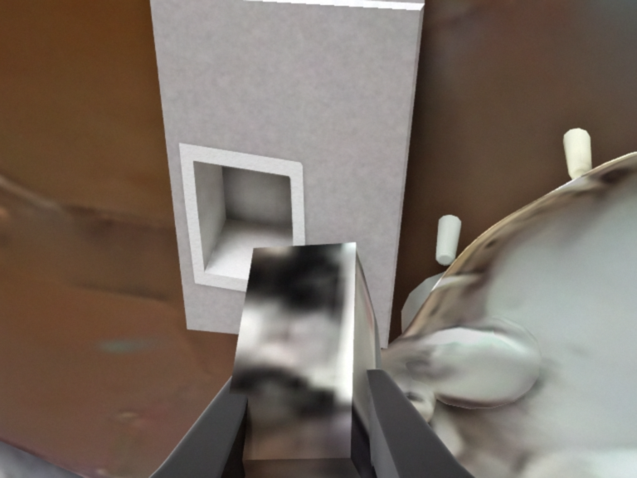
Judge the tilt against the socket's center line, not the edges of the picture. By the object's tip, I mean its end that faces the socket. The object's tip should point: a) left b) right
b
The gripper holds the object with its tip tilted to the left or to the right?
The tip is tilted to the left.
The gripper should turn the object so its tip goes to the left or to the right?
So the tip goes to the right.
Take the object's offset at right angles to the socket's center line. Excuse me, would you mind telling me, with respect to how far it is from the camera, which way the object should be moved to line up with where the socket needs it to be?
Farther from the camera
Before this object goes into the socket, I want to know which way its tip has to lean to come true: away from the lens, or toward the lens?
Away from the lens
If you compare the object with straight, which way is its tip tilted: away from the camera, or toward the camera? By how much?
Toward the camera, 10 degrees
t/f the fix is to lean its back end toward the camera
true
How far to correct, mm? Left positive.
18.2 mm
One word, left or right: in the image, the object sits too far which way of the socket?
right
